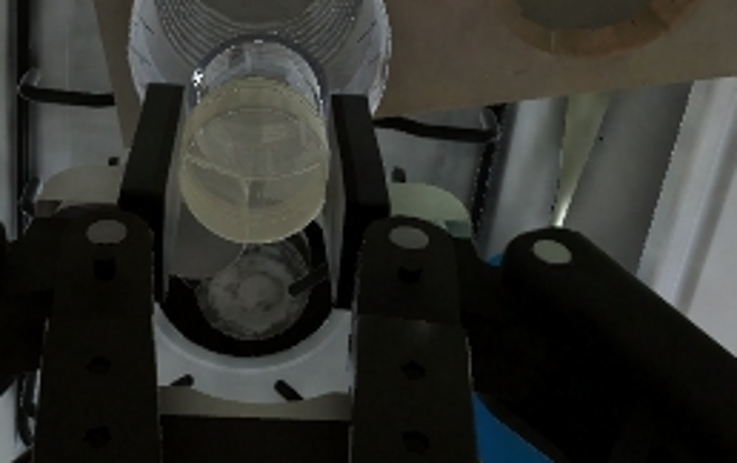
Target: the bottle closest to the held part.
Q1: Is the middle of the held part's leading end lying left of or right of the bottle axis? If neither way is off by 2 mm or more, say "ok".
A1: ok
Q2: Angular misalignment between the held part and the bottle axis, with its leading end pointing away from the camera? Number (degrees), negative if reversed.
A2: 1
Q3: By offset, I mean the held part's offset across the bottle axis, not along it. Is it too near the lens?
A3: No
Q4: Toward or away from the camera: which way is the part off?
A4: Away from the camera
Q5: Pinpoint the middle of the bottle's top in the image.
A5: [259, 121]
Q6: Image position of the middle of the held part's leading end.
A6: [254, 148]
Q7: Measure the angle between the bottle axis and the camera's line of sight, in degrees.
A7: 22°
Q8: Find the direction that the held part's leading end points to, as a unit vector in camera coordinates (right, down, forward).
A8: [-0.02, -0.32, 0.95]
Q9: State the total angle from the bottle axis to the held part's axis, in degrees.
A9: 1°
